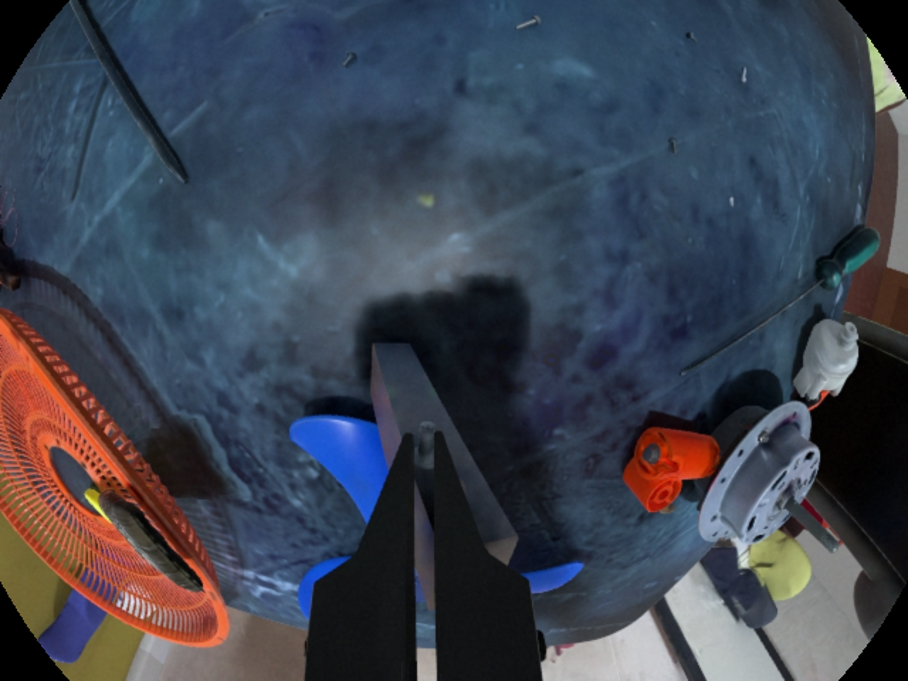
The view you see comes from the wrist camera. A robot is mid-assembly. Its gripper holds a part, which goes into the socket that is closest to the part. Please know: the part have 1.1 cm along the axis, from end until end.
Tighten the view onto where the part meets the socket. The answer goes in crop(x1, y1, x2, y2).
crop(360, 370, 510, 520)
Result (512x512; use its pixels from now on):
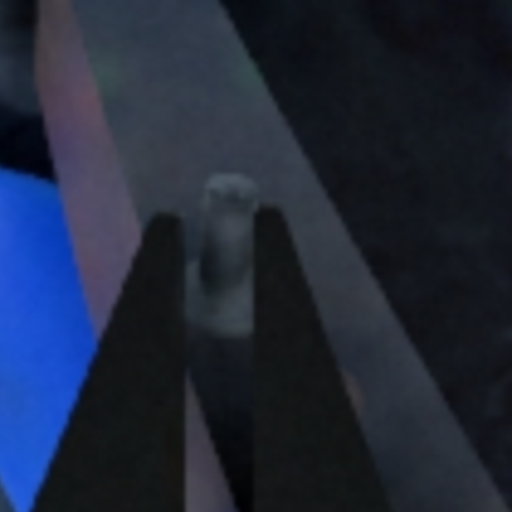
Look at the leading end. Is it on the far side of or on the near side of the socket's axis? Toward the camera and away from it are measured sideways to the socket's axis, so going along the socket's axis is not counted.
far side
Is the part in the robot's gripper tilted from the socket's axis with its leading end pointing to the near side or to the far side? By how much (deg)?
far side, 6 degrees
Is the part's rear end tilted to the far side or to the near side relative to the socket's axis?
near side
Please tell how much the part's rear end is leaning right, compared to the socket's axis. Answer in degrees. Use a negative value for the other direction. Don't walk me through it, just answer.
+1
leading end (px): (217, 316)
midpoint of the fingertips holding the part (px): (219, 194)
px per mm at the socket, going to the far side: 10.9
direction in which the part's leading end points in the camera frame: [-0.14, 0.90, 0.42]
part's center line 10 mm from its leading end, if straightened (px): (232, 186)
